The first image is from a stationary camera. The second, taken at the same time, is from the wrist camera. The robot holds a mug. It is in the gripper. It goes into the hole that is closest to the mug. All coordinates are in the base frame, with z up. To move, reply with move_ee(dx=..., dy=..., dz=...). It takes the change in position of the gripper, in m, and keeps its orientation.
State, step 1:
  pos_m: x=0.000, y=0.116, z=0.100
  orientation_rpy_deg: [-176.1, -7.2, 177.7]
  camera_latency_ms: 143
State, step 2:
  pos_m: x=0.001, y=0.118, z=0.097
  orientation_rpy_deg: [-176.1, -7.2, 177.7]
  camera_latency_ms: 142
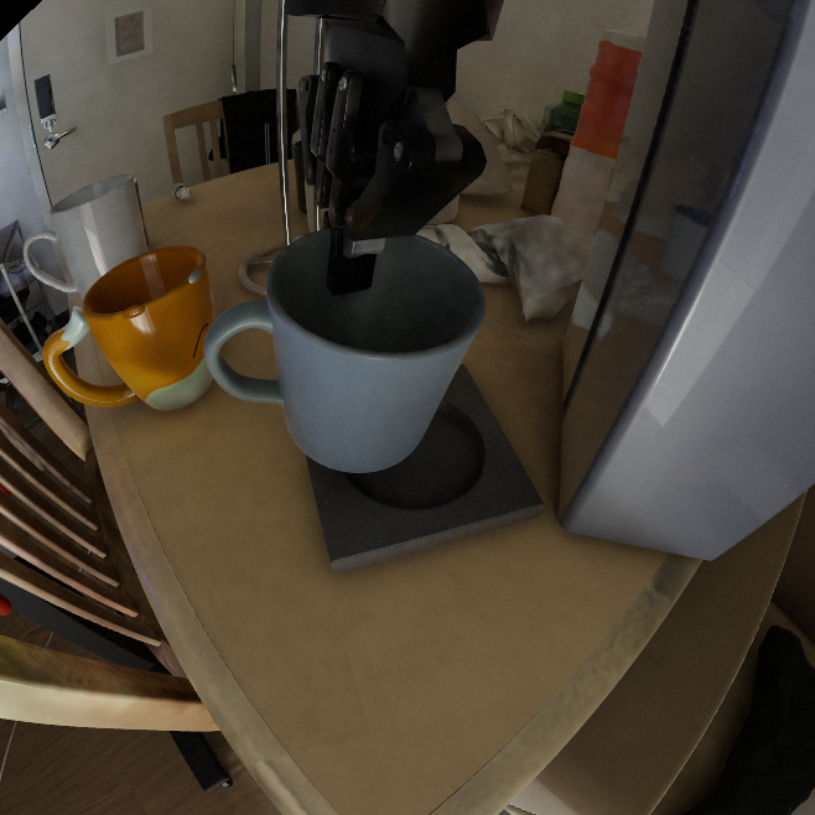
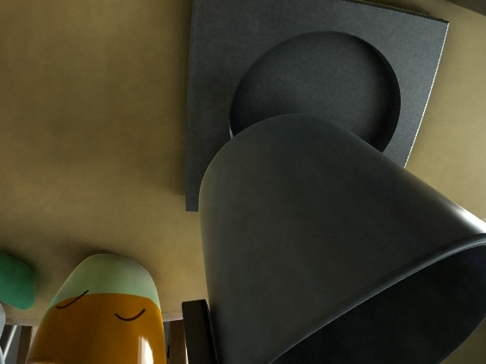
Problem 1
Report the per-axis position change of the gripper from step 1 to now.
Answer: x=0.001, y=0.002, z=-0.003
